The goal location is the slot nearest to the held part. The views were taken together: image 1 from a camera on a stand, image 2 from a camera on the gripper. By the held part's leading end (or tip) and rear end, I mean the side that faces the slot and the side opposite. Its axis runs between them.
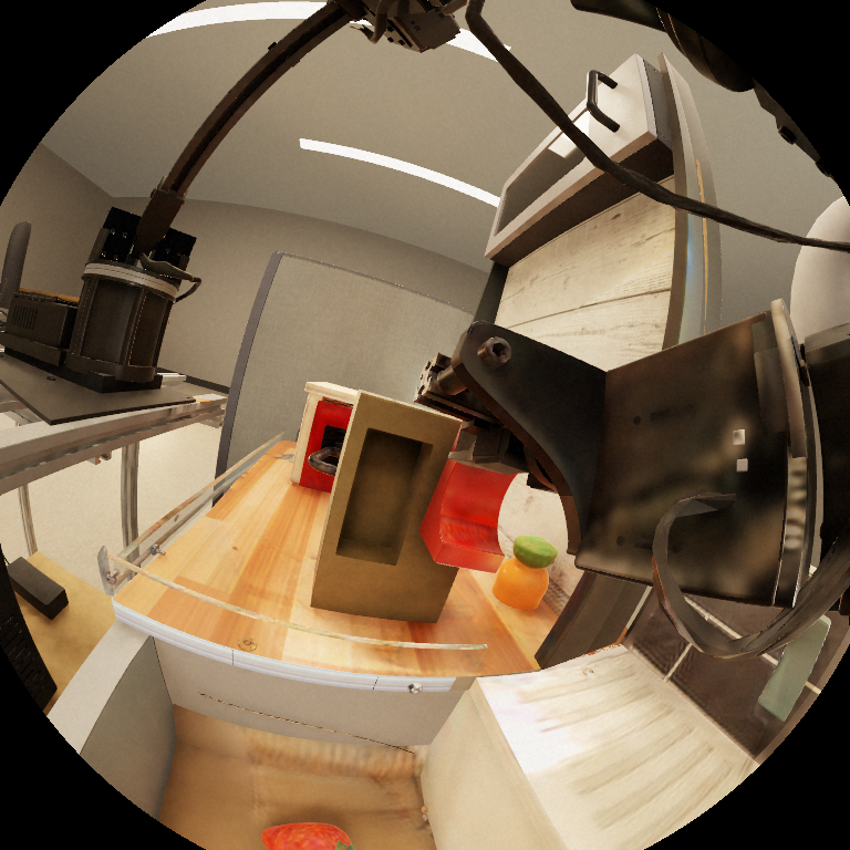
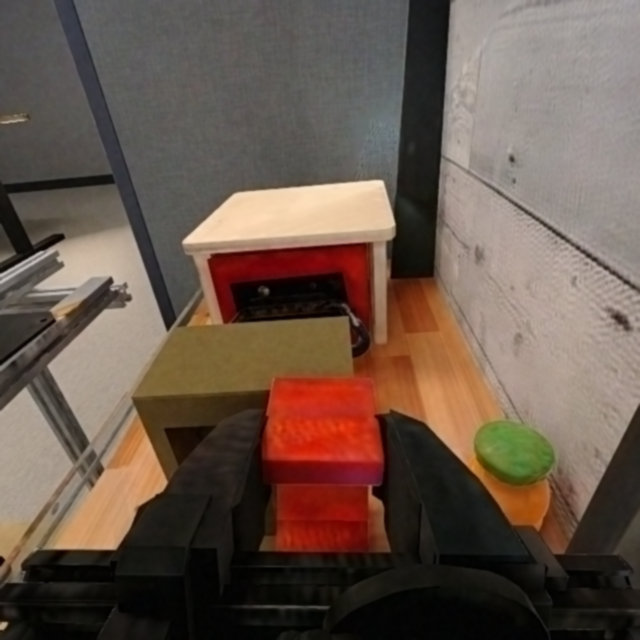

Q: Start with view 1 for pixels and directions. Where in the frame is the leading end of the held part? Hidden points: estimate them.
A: [470, 479]

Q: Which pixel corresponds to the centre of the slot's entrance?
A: [382, 502]

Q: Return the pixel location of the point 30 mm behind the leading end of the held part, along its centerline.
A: [497, 503]

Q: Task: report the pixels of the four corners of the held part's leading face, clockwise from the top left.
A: [467, 407], [519, 428], [471, 543], [418, 530]

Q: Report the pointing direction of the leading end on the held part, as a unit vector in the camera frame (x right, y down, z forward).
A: [-0.22, -0.15, 0.96]

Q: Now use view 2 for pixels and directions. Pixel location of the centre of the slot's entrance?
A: [227, 487]

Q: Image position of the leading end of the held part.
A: [323, 448]

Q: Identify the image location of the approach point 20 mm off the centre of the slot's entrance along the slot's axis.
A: [213, 542]

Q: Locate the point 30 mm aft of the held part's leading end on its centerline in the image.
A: [321, 538]

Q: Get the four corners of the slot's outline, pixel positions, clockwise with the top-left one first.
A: [163, 428], [253, 423], [280, 535], [207, 537]

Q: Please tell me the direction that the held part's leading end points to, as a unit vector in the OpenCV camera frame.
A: [0.02, -0.52, 0.86]

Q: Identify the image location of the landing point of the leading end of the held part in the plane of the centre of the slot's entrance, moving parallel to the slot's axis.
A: [323, 445]

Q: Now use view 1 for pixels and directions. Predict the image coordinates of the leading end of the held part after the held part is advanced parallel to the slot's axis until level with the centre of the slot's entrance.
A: [469, 479]

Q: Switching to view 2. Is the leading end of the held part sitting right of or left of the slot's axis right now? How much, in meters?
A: Right, 0.0303 m

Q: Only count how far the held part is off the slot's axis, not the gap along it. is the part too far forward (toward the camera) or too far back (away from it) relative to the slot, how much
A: too far forward, 27.4 mm

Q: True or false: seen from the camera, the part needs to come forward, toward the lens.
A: False

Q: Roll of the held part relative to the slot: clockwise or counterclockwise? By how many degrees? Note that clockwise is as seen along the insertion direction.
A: Clockwise, 4 degrees

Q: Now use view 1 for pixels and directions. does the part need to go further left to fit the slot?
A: yes

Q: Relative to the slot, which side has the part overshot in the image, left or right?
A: Right
